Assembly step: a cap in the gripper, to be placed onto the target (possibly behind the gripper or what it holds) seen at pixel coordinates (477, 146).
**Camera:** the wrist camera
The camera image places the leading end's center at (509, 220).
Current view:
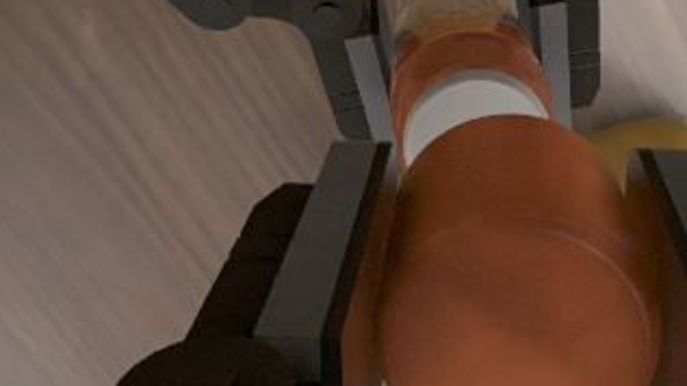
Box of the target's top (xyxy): [403, 74, 552, 214]
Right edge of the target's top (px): (552, 131)
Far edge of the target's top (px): (491, 214)
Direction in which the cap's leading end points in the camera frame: [0.04, -0.29, 0.96]
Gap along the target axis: 28.8 mm
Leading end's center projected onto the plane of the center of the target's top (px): (490, 135)

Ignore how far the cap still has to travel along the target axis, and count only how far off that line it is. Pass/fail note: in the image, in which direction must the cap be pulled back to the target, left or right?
Left

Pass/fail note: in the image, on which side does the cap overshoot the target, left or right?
Right

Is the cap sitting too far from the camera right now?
No

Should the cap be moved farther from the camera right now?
Yes

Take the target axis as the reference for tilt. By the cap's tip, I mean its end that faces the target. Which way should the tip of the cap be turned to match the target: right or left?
Left

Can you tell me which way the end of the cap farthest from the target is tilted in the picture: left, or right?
Left
